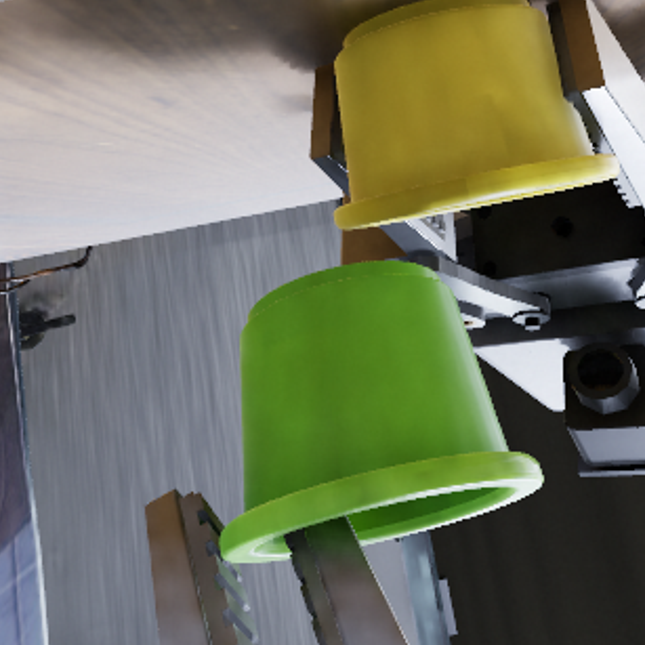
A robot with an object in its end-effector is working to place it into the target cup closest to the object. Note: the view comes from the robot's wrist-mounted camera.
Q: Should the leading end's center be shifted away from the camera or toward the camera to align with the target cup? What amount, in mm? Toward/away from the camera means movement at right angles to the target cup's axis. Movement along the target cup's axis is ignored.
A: Hard to tell from this view: probably between 10.0 mm toward and 7.0 mm away. A closer look or another angle would help.
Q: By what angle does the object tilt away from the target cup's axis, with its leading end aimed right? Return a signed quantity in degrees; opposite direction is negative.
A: -3
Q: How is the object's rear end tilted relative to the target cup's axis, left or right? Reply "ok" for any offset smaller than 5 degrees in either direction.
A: ok
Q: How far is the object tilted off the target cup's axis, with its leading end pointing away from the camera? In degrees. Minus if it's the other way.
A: 24
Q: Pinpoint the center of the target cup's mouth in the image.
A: (475, 203)
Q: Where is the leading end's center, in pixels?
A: (345, 303)
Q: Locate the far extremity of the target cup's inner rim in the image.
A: (466, 206)
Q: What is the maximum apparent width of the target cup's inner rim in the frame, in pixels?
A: 237
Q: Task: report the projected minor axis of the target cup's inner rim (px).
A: 3
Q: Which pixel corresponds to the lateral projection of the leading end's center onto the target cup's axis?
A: (492, 274)
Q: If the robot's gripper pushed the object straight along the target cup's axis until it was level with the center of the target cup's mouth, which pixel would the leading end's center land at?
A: (332, 231)
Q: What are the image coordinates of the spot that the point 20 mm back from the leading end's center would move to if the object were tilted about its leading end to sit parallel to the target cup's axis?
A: (365, 422)
